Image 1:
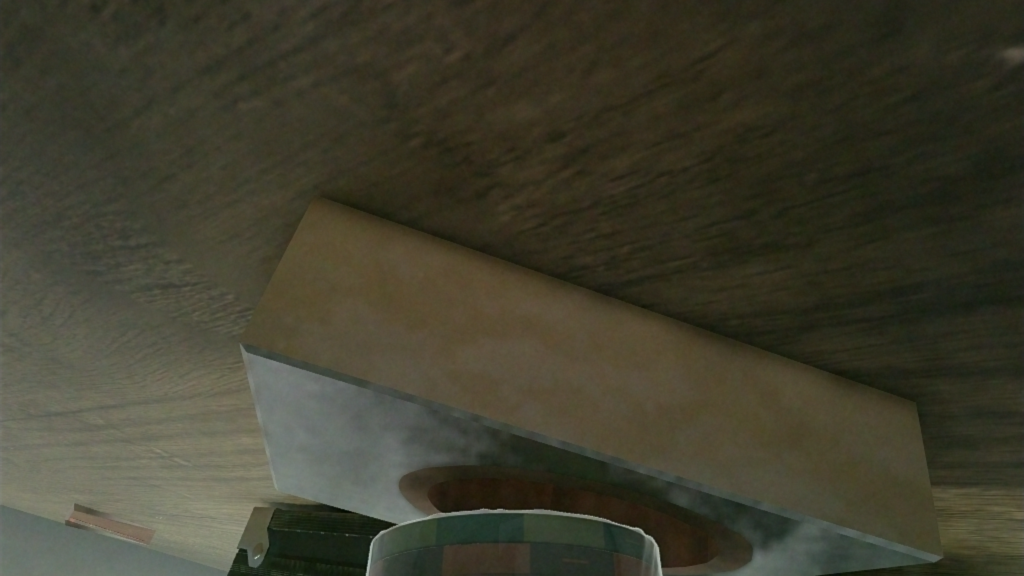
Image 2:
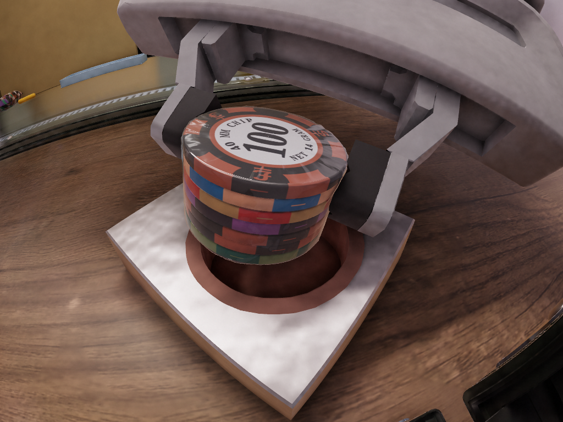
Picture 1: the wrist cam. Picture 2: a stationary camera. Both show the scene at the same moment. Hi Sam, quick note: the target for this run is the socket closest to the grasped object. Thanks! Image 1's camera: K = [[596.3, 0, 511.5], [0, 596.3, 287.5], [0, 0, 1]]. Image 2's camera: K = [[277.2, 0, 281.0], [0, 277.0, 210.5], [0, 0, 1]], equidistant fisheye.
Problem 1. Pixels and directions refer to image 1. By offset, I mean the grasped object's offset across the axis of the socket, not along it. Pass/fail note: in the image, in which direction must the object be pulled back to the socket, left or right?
Right
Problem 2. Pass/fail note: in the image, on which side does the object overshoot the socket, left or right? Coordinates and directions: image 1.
Left
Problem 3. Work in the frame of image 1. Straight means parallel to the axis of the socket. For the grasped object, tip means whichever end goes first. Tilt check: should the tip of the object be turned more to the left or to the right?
right
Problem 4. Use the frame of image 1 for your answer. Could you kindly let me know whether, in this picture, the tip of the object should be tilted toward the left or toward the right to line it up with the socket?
The tip should be tilted toward the right.
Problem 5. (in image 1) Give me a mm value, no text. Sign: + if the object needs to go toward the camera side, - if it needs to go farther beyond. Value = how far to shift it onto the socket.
-2.5
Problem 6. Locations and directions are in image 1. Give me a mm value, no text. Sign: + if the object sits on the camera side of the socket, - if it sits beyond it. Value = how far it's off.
2.5
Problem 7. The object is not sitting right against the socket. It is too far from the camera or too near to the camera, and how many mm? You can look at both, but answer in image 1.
Too near to the camera, by 2.5 mm.
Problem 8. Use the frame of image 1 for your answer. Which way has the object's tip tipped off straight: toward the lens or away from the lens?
Away from the lens, by 3°.
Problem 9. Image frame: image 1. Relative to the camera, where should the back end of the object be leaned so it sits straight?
Away from the camera
